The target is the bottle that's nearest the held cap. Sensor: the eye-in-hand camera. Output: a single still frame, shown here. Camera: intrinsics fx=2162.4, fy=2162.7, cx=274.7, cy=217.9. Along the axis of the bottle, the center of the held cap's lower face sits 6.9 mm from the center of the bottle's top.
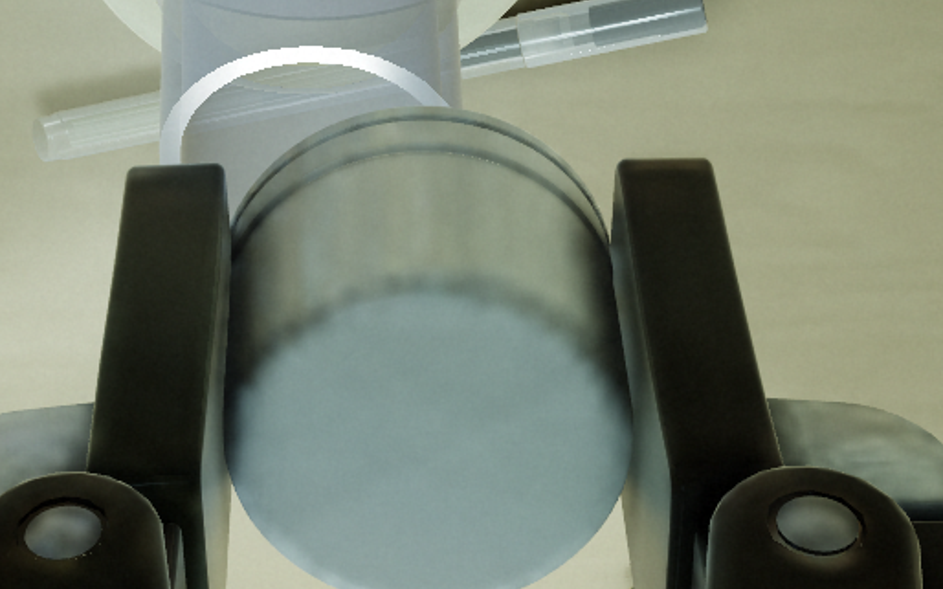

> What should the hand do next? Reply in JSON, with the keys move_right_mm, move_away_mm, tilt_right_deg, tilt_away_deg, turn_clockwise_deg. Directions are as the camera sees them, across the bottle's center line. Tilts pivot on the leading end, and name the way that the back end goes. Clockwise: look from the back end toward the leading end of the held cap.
{"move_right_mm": -7.9, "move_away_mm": -6.3, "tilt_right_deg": 0, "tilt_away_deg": 18, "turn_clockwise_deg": 0}
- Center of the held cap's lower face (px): (414, 276)
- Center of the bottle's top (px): (313, 161)
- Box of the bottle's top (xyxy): [160, 47, 468, 262]
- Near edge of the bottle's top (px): (309, 45)
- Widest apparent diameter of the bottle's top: 309 px
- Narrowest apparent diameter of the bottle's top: 215 px
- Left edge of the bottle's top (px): (158, 163)
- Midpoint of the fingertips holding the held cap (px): (417, 260)
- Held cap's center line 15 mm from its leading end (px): (417, 379)
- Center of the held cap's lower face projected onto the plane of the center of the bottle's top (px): (411, 213)
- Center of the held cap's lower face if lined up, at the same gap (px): (313, 224)
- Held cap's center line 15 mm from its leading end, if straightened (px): (419, 424)
